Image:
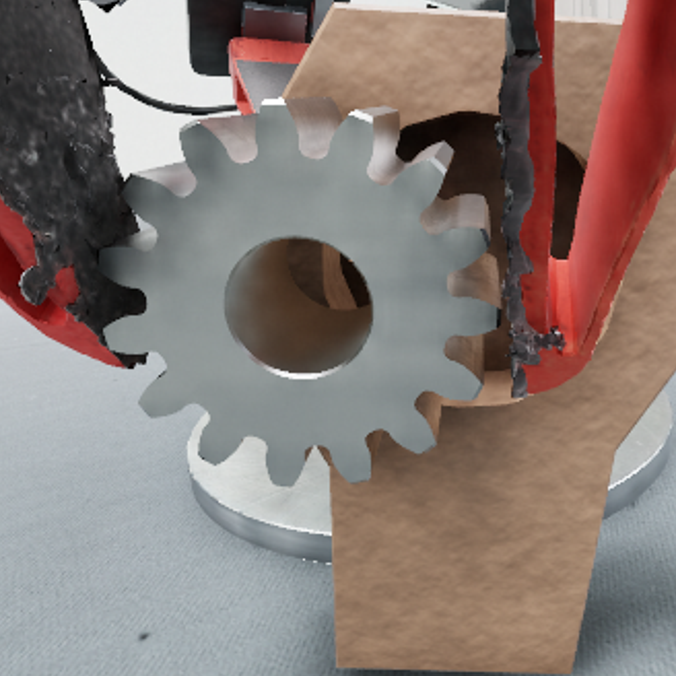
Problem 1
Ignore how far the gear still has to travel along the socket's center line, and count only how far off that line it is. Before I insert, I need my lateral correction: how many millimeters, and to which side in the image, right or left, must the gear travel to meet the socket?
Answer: 18.0 mm, right
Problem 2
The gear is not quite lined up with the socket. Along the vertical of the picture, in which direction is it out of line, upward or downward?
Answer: Upward
